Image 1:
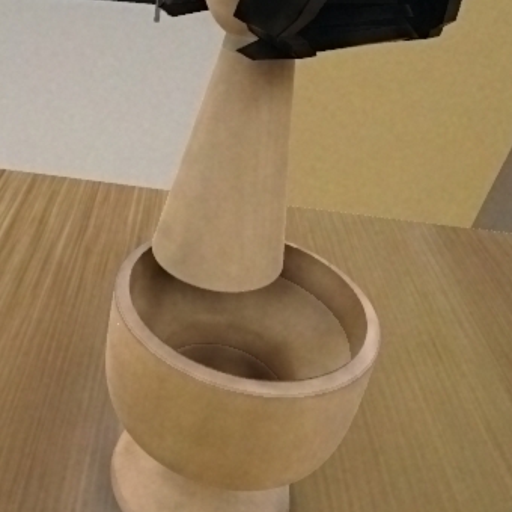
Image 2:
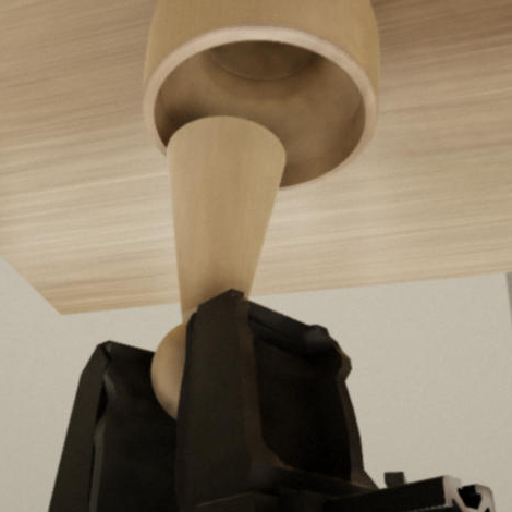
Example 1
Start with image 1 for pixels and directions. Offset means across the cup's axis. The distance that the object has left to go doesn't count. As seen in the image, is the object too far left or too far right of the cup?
Too far left
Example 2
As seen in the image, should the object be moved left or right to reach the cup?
Right
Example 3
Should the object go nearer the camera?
Yes
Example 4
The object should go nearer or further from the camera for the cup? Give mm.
Nearer, 7.5 mm.
